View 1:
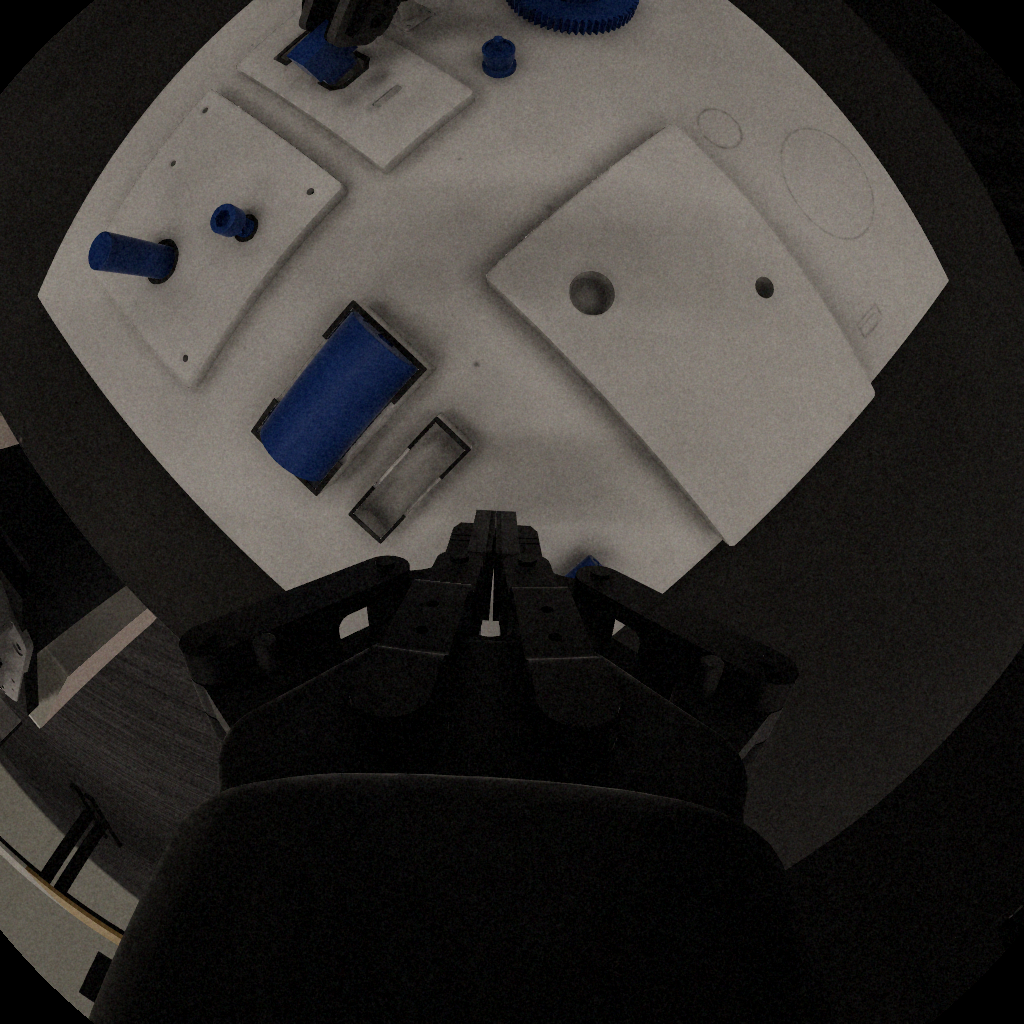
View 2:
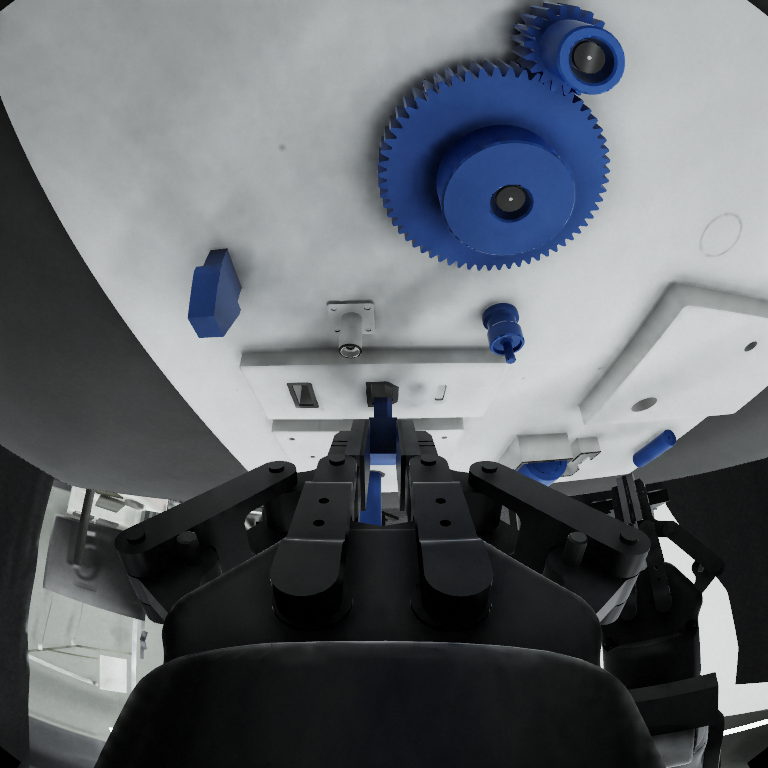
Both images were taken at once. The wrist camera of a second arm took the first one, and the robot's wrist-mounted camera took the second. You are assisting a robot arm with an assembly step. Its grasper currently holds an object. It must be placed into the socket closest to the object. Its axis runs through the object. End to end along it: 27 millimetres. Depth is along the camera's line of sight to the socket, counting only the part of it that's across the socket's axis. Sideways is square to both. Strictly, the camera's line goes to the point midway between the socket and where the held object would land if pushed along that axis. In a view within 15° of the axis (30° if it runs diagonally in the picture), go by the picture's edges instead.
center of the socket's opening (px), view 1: (346, 72)
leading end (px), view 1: (340, 70)
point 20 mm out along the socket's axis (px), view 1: (331, 47)
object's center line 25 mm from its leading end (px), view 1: (315, 43)
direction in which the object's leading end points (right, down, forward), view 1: [0.08, -0.38, 0.92]
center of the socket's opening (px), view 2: (382, 395)
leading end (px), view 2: (382, 404)
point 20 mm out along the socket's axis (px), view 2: (382, 434)
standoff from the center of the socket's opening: 4.0 mm
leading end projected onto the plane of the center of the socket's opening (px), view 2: (382, 396)
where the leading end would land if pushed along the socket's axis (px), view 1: (343, 74)
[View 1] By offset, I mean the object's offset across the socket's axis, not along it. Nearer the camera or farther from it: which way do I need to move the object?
Farther from it.
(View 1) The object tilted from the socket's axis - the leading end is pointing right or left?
right
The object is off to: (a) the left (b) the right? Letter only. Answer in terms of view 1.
a
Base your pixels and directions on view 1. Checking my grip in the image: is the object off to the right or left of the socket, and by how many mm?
Left, 1.5 mm
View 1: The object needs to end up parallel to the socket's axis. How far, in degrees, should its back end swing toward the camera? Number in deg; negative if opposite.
-1
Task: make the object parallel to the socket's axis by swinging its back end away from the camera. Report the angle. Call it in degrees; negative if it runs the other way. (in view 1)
1
